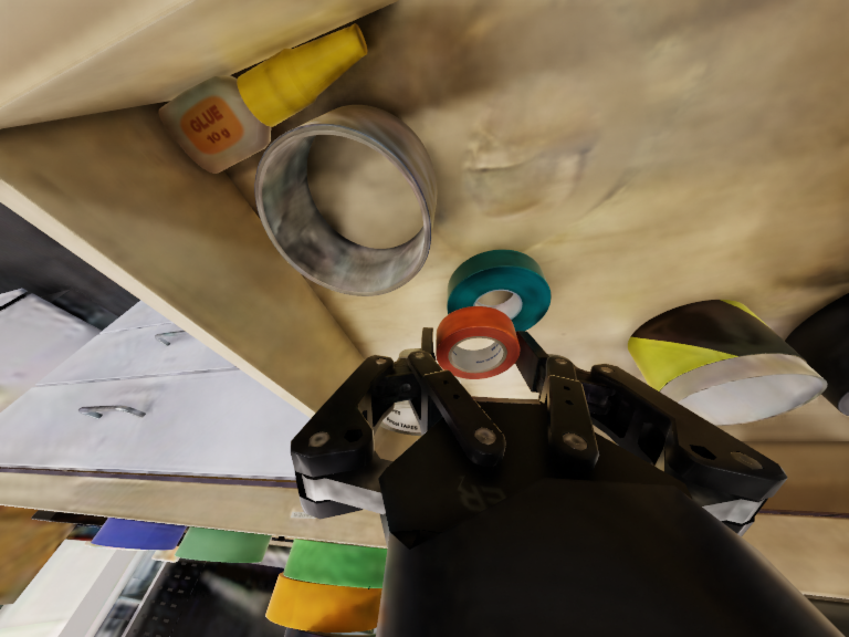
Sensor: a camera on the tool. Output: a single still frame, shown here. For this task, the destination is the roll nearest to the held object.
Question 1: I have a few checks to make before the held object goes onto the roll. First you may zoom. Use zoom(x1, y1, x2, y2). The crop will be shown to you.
zoom(390, 180, 650, 440)
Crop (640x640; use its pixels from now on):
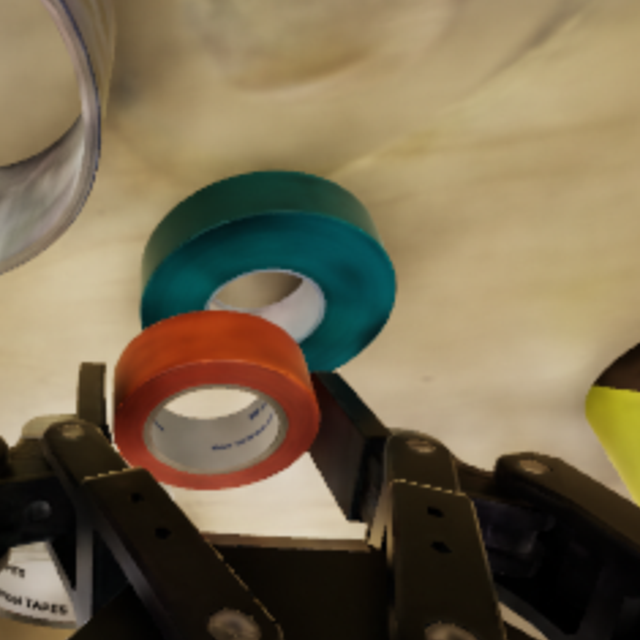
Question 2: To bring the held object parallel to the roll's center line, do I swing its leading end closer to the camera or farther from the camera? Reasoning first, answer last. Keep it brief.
If it were straight, the held object would be seen about 51° from end-on
It's seen about 47° from end-on
Its rear end leans 51 - 47 = 4° closer to the camera, so its leading end points farther from the camera
Answer: closer
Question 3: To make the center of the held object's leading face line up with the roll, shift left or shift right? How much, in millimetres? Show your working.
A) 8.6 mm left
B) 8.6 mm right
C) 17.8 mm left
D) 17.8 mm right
Leading end at [207, 380], roll at [263, 315]
Gap along the axis ≈ 21.0 mm
Pushed straight on, it lands at [203, 326]
Its miss has a component of 61.4 px left
Scale that way ≈ 3.44 px/mm
Offset = 61.4 / 3.44 = 17.8 mm
Answer: D
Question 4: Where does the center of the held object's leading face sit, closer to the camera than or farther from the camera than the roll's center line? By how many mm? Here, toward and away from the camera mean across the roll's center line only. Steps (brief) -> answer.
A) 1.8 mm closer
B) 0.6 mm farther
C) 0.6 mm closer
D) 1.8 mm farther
Leading end at [207, 380], roll at [263, 315]
Gap along the axis ≈ 21.0 mm
Pushed straight on, it lands at [203, 326]
Its miss has a component of 4.1 px farther from the camera
Scale that way ≈ 2.33 px/mm
Offset = 4.1 / 2.33 = 1.8 mm
Answer: D
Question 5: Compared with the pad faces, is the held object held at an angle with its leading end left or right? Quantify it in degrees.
0 degrees
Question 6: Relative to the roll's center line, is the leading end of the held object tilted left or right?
left
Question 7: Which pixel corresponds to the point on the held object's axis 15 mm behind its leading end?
[212, 421]
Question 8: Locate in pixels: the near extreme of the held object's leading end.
[194, 309]
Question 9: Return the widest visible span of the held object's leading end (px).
193 px
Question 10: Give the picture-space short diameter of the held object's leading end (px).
128 px
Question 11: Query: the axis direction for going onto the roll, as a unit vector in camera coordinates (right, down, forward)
[0.08, -0.73, 0.68]
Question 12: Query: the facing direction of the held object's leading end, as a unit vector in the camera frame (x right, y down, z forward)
[0.05, -0.67, 0.74]
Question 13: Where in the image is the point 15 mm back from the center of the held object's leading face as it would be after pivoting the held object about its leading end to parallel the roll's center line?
[210, 424]
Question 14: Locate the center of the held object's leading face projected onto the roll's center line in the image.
[272, 369]
